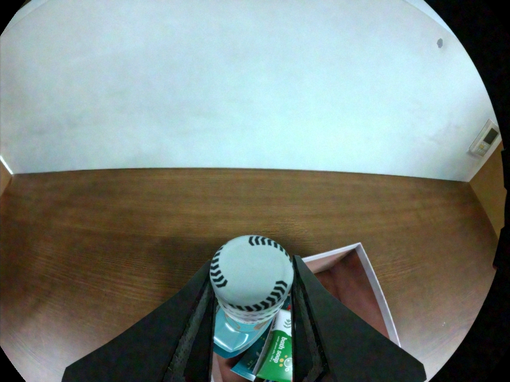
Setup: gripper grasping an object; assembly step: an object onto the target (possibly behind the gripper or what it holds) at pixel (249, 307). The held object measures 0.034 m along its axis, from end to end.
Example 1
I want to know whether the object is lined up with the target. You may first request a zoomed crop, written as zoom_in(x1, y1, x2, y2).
zoom_in(190, 240, 310, 360)
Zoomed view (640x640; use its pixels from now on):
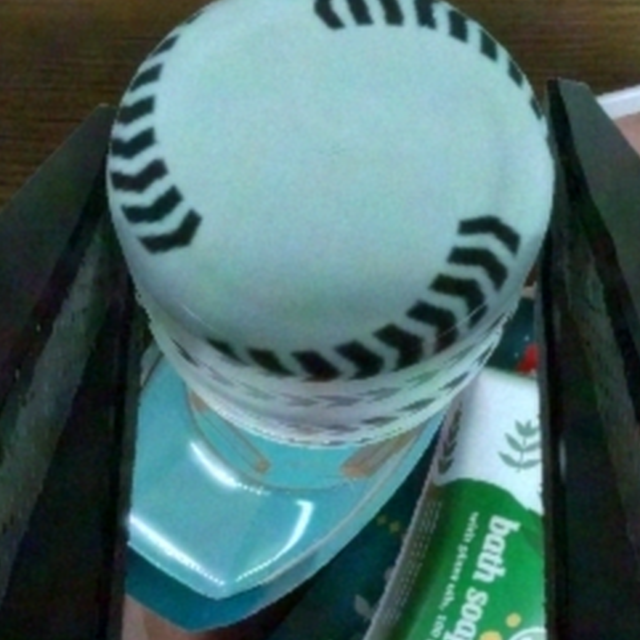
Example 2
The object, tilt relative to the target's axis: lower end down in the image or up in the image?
down
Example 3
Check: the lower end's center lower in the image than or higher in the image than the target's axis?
higher
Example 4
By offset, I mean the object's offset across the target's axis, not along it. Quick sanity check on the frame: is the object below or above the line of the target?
Above
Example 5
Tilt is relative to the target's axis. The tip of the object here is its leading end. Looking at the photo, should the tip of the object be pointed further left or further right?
It should be pointed further left.
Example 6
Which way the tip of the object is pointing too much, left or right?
It points too much to the right.
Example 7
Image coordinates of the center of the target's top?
(319, 356)
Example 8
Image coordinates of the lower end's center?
(325, 285)
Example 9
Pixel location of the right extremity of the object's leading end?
(496, 282)
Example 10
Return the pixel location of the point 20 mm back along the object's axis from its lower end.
(328, 218)
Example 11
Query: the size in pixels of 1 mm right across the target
10.2
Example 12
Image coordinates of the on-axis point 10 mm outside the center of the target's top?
(327, 345)
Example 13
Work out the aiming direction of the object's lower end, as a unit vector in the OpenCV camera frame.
[-0.03, 0.70, 0.72]
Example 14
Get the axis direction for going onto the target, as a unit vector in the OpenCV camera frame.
[-0.10, 0.62, 0.78]
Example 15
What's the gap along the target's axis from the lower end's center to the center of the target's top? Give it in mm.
Can't tell exactly from nearly end-on: probably 0 to 12 mm. A look from the side would help.
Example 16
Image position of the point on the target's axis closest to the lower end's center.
(324, 350)
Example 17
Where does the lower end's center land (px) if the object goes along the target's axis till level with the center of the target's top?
(320, 294)
